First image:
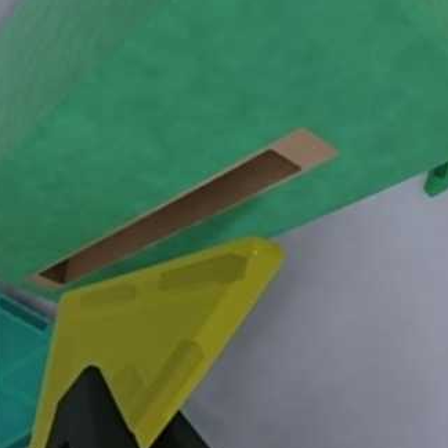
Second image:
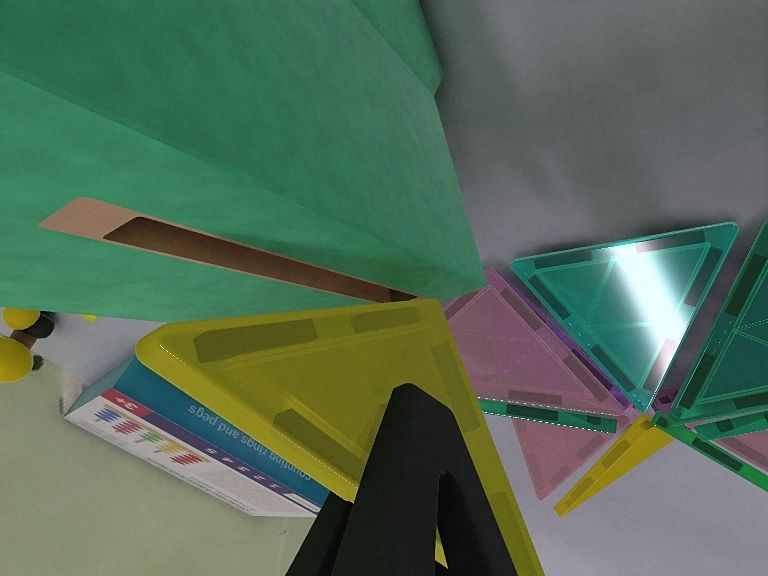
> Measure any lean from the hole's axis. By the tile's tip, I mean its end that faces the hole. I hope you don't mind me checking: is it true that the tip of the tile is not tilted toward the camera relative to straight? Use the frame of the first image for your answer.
No
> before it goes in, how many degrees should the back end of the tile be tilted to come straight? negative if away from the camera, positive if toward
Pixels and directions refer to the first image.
+9°
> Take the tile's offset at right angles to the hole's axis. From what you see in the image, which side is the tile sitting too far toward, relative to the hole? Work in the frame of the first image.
The right
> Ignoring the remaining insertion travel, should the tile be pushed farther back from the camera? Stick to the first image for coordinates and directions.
No.
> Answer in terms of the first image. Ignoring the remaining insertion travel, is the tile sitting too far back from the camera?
Yes.
